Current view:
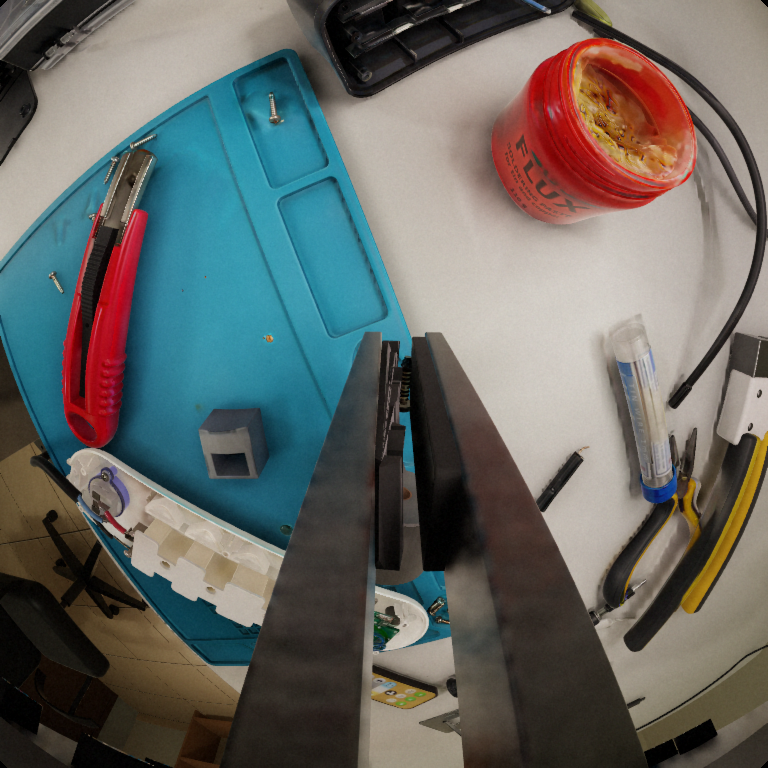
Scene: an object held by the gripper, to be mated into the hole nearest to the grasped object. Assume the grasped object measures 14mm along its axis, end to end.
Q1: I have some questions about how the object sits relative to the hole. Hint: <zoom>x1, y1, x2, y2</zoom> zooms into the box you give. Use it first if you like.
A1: <zoom>240, 310, 480, 550</zoom>
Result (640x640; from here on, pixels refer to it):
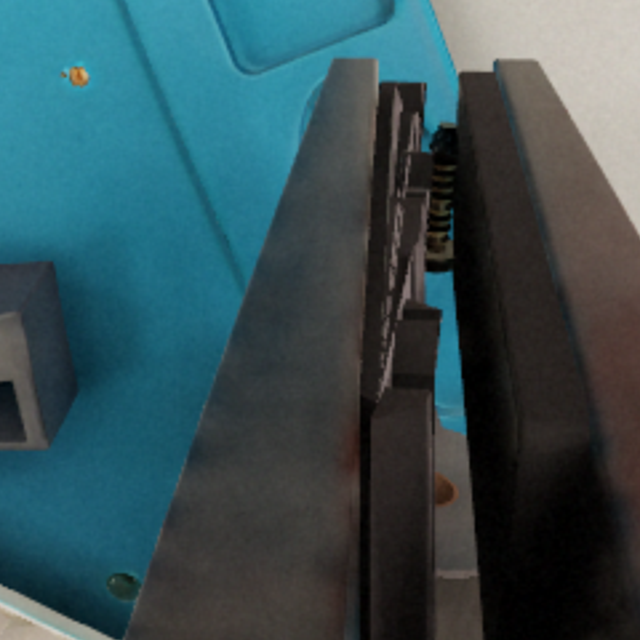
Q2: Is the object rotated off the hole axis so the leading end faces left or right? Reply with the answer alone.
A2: right
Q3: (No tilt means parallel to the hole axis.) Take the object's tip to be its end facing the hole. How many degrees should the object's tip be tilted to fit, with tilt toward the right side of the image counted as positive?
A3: -4°
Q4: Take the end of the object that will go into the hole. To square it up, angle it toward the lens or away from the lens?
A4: Toward the lens
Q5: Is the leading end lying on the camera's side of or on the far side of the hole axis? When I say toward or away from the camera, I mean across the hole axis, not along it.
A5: far side
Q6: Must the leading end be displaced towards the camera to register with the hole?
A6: yes
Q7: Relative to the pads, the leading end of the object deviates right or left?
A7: left
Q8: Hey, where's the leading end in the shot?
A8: [430, 265]
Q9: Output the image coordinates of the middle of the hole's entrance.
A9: [420, 486]
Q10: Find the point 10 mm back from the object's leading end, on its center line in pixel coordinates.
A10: [445, 164]
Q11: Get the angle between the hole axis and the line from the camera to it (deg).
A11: 59
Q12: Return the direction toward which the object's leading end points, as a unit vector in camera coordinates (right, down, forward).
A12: [-0.11, 0.88, 0.46]
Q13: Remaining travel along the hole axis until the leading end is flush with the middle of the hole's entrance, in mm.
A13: 21 mm
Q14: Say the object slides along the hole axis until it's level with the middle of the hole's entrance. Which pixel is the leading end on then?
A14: [384, 459]
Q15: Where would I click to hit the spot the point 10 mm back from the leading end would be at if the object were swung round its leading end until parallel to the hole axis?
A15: [455, 158]
